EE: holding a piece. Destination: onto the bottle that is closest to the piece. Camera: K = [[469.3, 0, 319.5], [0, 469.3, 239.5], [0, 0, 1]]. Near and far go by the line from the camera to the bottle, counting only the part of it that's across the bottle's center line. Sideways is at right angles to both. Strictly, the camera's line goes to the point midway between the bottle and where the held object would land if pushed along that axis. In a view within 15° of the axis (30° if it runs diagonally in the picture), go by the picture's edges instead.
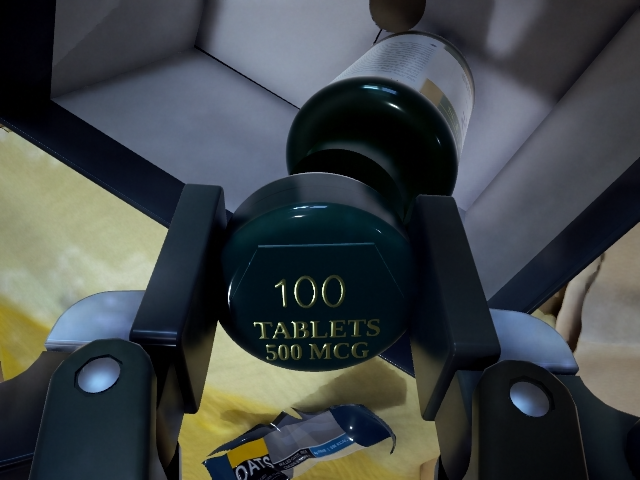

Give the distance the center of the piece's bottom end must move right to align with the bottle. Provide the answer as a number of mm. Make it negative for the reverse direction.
-1
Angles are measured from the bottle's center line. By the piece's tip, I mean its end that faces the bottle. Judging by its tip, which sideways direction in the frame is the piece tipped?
Left
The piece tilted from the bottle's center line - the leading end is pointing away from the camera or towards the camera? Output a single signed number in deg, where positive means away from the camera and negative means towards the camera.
+10.6
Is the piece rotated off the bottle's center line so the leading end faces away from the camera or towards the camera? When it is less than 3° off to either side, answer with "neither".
Away
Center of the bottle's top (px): (342, 207)
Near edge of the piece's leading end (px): (356, 178)
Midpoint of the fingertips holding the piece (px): (318, 225)
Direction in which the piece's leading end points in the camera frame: [-0.03, -0.53, 0.85]
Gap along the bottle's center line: 21 mm
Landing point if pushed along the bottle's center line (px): (343, 209)
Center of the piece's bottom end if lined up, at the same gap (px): (313, 253)
